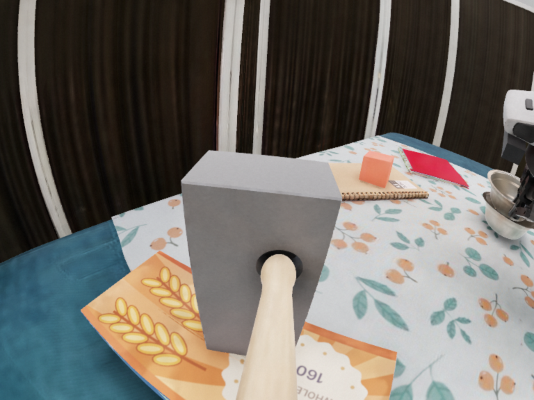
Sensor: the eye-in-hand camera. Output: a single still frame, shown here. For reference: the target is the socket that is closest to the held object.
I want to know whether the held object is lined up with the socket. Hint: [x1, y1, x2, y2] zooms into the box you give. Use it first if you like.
[190, 180, 400, 390]
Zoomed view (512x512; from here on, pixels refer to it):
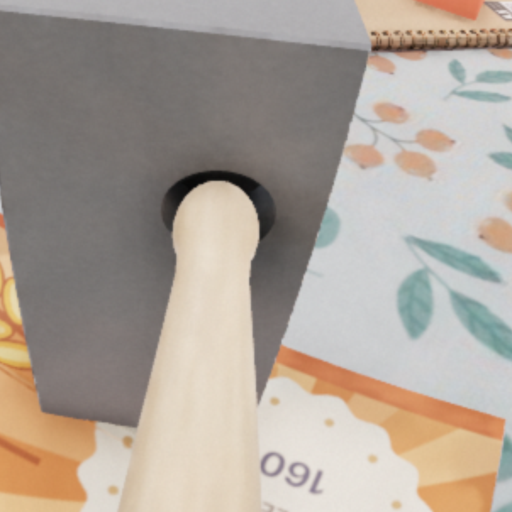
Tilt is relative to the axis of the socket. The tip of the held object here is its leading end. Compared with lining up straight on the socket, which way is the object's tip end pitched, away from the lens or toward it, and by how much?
Toward the lens, 8°
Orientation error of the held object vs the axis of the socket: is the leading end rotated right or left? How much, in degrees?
1° right
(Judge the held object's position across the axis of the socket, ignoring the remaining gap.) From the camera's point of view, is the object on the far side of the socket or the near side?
The near side
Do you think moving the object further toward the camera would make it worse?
Yes
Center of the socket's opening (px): (218, 214)
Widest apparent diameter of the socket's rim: 115 px
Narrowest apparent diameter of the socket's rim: 82 px
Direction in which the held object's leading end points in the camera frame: [0.09, -0.59, 0.80]
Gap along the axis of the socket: 0.9 mm
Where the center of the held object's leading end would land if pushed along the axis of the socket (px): (219, 184)
